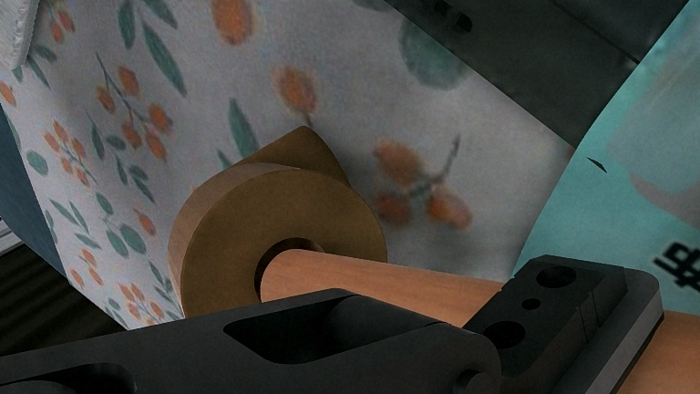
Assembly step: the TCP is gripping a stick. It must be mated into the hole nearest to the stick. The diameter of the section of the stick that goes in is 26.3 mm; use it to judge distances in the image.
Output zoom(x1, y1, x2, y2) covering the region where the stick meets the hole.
zoom(190, 214, 370, 394)
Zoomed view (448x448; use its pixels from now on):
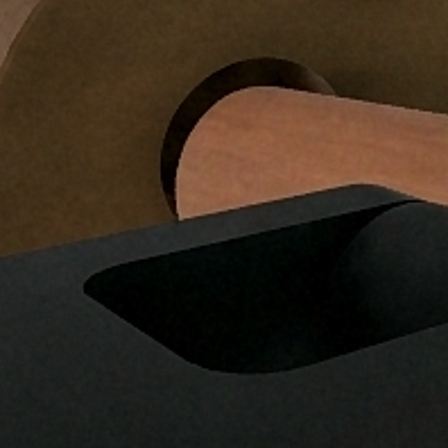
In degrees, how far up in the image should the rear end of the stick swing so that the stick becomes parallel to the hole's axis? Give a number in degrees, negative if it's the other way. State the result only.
-4
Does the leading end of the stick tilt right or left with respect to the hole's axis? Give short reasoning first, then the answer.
Leading end at (246, 175)
10 mm back along its center line: (288, 187)
If it were straight, that would be at (269, 195)
The difference has a component of 19.8 px right
At about 7.04 px/mm, that's 19.8 / 7.04 = 2.8 mm
Its rear end leans asin(2.8 / 10) = 16° that way, so its leading end points left
Final answer: Left
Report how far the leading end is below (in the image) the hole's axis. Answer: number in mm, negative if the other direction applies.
1.6
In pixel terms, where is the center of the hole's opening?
(259, 156)
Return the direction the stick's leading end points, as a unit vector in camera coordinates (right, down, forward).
[-0.66, -0.02, 0.75]
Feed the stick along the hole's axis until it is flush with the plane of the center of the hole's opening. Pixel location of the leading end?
(240, 170)
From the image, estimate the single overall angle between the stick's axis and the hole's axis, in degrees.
17°
